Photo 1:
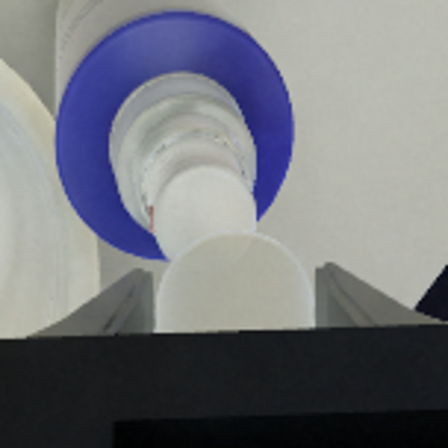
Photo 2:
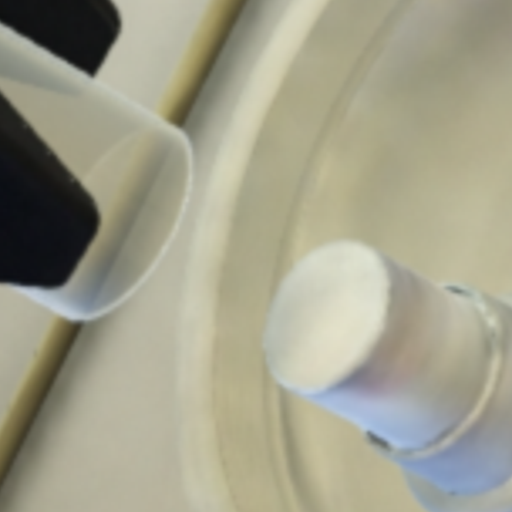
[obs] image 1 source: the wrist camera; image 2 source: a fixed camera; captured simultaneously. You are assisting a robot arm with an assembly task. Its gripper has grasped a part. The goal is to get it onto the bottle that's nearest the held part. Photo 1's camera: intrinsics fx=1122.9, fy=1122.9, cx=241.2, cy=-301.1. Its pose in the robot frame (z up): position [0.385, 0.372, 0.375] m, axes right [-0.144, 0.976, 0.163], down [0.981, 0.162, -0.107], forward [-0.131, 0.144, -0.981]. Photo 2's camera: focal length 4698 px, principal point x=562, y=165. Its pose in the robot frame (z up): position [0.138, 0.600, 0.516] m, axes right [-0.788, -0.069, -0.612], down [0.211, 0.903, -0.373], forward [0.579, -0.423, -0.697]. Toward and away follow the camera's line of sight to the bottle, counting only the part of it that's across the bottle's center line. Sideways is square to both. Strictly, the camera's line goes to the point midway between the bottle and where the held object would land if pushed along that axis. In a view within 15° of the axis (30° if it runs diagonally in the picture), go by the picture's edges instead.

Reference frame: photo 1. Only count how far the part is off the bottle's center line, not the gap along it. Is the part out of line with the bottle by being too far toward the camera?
No
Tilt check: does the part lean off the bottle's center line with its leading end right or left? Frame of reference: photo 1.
Right
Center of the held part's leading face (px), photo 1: x=235, y=307
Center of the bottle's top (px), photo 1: x=206, y=220
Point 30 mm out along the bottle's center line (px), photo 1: x=234, y=295
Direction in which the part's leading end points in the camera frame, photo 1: [-0.02, -0.02, 1.00]
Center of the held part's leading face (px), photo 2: x=120, y=221
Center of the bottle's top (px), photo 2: x=322, y=313
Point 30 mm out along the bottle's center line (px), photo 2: x=128, y=208
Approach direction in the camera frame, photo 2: [0.61, 0.37, 0.70]
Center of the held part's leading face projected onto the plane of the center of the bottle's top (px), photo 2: x=307, y=322
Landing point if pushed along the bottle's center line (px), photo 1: x=207, y=233
